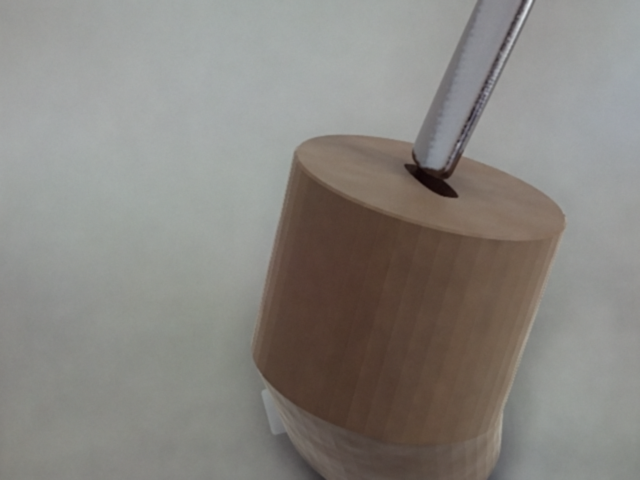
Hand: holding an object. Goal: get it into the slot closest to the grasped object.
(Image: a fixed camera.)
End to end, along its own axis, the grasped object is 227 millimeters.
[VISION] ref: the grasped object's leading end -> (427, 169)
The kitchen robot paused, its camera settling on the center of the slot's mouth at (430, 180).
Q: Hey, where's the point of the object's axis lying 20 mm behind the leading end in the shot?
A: (463, 91)
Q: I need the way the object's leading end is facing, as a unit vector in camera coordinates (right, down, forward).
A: [-0.38, 0.88, 0.29]
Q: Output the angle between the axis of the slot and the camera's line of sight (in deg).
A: 75
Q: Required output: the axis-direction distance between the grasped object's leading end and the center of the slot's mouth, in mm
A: 2
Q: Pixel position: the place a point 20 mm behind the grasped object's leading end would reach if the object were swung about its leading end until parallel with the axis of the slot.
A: (450, 87)
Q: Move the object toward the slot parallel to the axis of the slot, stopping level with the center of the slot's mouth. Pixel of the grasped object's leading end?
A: (425, 175)
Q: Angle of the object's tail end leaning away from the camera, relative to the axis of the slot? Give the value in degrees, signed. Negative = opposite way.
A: 5
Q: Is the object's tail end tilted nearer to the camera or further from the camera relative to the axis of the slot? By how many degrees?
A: 5° further
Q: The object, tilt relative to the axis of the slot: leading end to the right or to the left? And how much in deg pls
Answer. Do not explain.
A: 9° left
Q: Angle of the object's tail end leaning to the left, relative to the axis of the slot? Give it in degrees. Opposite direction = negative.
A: -9
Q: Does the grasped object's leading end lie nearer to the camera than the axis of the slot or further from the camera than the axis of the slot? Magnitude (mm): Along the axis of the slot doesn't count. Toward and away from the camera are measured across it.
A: 3 mm further
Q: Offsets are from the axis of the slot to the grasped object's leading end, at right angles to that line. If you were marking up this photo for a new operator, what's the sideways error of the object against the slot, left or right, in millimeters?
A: Left, 1 mm
